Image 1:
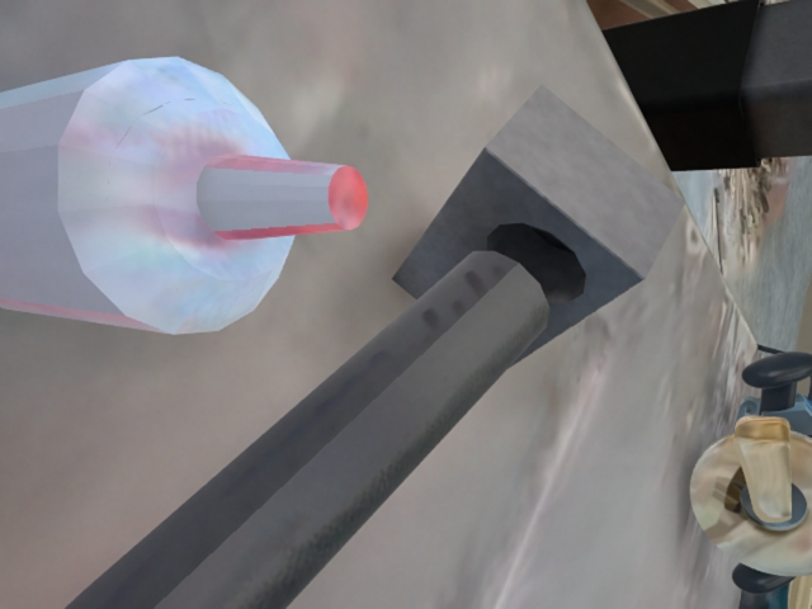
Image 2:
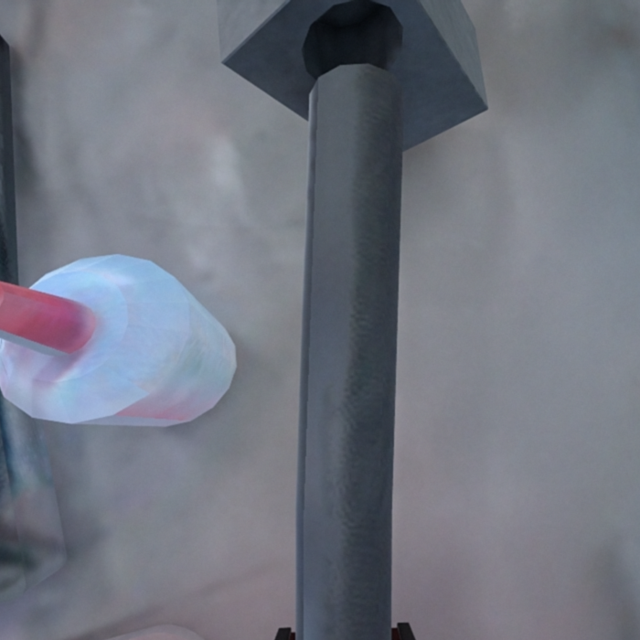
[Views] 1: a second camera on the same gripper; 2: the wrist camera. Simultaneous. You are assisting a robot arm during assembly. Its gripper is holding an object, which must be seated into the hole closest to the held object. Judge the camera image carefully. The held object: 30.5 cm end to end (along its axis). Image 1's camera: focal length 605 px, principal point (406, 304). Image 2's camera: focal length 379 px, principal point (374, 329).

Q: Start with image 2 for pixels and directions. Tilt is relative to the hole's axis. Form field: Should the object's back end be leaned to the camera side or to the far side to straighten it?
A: The back end should be leaned 3° to the camera side.
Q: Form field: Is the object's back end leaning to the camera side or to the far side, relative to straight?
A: The back end leans 3° to the far side.
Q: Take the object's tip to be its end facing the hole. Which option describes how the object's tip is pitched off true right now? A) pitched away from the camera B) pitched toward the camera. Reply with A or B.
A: B
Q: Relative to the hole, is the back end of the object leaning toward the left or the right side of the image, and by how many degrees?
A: Toward the left side, 8 degrees
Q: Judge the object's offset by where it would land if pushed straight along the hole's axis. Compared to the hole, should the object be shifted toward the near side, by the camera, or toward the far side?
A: Toward the near side, 4.2 mm.
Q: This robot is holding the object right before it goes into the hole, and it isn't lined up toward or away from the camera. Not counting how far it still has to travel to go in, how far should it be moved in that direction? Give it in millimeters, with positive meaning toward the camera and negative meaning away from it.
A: +4.2 mm
